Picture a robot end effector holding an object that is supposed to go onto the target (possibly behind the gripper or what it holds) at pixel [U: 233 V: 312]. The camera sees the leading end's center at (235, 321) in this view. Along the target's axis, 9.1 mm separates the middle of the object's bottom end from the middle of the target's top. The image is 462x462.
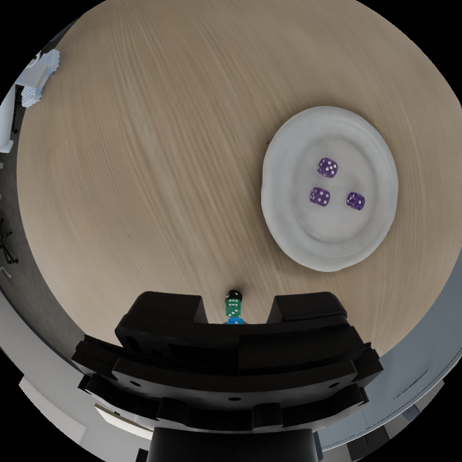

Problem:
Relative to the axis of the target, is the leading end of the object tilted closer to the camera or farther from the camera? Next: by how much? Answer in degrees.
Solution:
6 deg closer
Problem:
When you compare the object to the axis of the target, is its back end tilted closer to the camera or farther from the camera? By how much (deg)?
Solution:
6 deg farther
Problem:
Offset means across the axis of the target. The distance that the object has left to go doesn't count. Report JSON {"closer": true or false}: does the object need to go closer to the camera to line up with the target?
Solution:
{"closer": true}
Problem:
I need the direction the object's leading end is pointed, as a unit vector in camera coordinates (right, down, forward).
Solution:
[0.02, -0.37, 0.93]
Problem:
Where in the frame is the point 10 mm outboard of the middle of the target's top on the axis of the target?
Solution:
(233, 320)
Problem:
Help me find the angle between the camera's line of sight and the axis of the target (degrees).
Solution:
42
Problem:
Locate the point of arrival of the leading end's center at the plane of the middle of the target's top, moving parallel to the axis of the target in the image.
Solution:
(235, 314)
